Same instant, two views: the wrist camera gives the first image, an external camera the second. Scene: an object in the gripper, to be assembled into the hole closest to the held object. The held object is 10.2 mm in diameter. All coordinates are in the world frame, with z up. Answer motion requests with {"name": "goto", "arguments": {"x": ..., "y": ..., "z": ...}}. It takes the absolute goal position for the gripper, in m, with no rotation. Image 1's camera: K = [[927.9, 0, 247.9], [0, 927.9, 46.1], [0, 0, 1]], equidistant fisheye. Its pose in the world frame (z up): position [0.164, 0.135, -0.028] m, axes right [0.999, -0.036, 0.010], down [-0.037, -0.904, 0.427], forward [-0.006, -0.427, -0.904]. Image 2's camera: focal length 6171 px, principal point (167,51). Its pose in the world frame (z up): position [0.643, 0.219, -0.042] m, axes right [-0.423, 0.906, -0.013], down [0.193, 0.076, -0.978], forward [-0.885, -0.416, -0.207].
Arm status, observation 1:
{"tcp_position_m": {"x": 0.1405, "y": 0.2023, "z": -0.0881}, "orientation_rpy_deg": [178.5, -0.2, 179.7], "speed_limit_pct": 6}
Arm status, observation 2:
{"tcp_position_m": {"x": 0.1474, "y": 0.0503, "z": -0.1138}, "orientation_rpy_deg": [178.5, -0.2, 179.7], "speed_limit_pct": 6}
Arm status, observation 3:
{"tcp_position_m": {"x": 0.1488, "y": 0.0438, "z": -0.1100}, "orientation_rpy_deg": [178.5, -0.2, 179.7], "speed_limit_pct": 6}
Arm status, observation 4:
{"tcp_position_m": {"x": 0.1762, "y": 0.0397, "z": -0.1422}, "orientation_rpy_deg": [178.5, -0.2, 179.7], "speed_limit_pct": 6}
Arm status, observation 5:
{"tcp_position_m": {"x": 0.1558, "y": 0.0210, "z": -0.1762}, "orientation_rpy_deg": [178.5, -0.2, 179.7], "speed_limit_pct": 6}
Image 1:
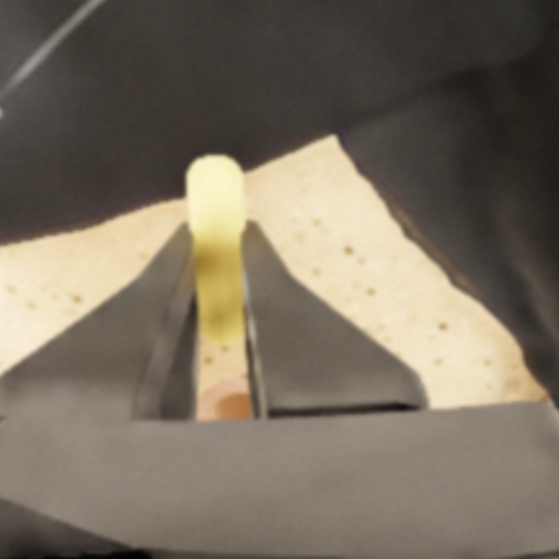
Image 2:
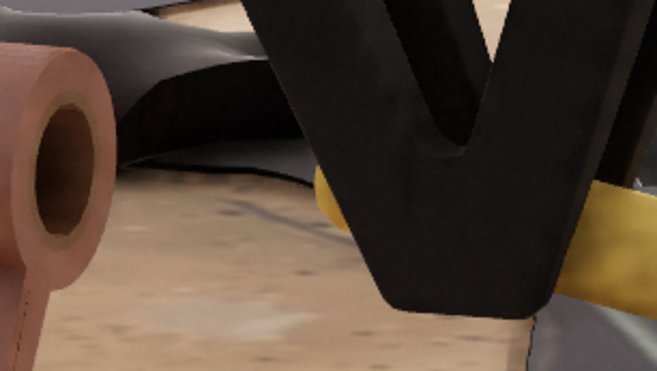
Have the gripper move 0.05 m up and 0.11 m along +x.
{"name": "goto", "arguments": {"x": 0.2658, "y": 0.0210, "z": -0.1262}}
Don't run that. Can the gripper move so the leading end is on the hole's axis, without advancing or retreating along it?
{"name": "goto", "arguments": {"x": 0.1581, "y": 0.0210, "z": -0.1779}}
